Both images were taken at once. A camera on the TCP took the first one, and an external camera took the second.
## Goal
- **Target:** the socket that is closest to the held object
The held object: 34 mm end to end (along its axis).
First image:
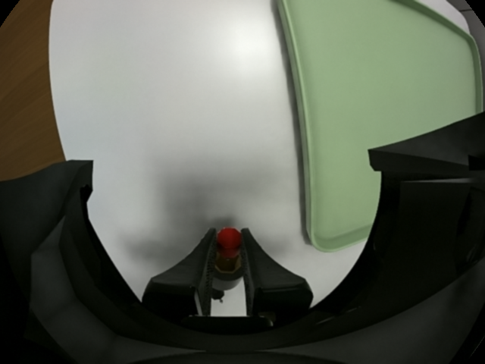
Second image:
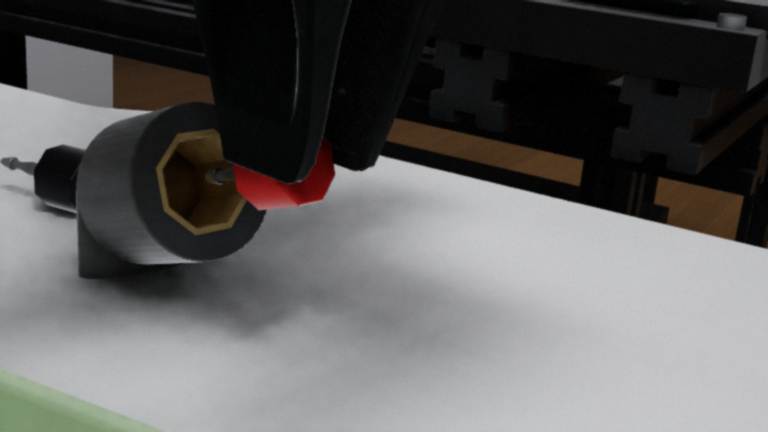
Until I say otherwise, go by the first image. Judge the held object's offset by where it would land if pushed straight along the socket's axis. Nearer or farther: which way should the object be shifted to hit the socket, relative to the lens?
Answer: Farther
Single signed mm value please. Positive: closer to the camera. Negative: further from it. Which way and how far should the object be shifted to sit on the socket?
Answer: -0.6
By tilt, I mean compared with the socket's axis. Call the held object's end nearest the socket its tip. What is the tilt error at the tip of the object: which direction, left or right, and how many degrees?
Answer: Right, 6°
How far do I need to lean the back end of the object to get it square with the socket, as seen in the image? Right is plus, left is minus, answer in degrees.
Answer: 6°
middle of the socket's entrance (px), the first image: [226, 259]
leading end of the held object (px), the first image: [227, 259]
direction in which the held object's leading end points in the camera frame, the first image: [-0.10, 0.74, 0.67]
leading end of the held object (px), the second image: [207, 177]
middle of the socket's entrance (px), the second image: [204, 181]
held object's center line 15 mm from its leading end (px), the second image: [248, 171]
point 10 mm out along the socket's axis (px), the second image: [227, 178]
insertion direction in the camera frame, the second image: [-0.65, 0.05, 0.76]
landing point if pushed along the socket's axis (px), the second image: [202, 178]
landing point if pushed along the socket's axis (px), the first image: [227, 260]
